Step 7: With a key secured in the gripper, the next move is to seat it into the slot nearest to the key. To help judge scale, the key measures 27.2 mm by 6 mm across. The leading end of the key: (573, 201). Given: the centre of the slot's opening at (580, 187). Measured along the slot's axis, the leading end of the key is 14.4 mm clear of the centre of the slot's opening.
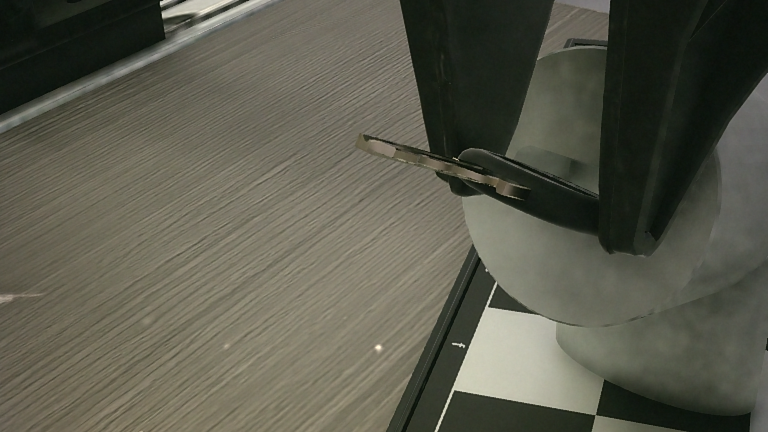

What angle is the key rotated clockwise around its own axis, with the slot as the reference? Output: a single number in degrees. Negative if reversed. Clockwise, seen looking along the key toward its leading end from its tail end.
5
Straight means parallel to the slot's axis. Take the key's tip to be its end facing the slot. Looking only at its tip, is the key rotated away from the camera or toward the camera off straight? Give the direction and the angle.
Away from the camera, 3°
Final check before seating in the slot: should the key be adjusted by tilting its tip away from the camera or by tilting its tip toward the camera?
It should be adjusted by tilting its tip 3° toward the camera.
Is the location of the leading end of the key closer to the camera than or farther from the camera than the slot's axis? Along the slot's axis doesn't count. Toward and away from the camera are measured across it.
Closer
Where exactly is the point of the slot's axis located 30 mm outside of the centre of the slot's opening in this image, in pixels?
(503, 193)
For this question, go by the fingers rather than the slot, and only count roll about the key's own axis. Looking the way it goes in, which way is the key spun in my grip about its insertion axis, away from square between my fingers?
Clockwise
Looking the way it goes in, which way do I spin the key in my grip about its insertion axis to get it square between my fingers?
Counterclockwise
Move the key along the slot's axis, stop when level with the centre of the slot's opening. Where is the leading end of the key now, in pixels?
(607, 198)
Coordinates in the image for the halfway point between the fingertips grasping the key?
(520, 205)
